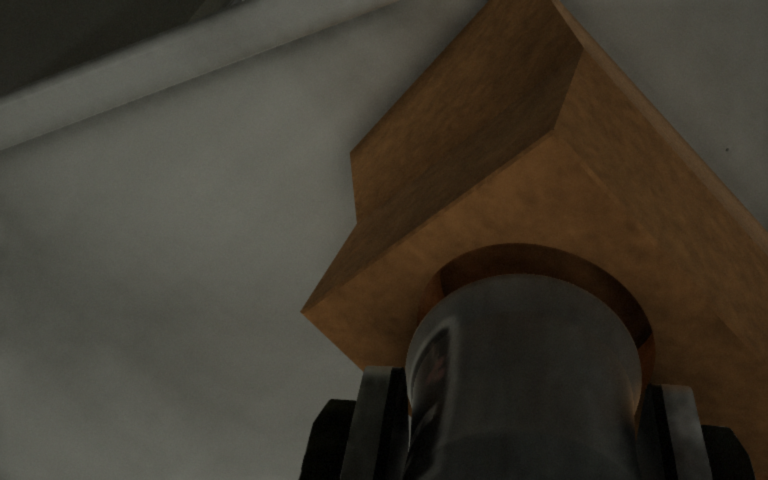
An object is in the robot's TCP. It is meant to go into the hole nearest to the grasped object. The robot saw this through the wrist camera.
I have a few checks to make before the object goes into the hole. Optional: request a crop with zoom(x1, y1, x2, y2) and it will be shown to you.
zoom(340, 90, 730, 480)
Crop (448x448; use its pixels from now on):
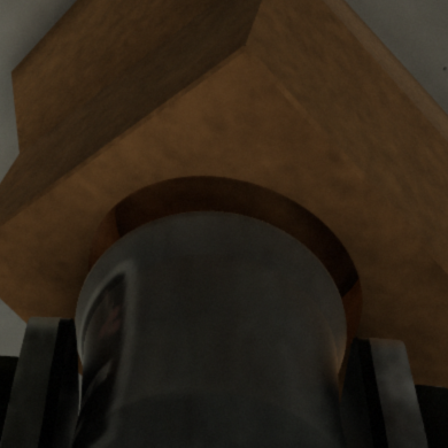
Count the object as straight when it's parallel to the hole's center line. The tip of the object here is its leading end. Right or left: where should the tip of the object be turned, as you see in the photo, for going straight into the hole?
right
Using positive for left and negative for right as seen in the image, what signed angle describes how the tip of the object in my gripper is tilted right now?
9°
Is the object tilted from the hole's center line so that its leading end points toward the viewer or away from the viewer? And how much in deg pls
away, 12°
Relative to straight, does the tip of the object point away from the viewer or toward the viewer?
away
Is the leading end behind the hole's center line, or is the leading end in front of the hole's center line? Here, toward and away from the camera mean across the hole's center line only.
behind
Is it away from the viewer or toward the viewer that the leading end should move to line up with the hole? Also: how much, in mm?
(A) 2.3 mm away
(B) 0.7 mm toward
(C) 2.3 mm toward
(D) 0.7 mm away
C
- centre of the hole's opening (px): (219, 290)
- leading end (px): (207, 327)
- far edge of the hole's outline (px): (192, 381)
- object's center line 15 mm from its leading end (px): (207, 381)
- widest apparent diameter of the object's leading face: 268 px
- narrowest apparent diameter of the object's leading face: 224 px
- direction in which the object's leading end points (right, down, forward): [0.14, -0.41, 0.90]
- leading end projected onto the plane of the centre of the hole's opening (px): (215, 299)
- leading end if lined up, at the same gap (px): (211, 317)
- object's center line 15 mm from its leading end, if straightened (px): (188, 391)
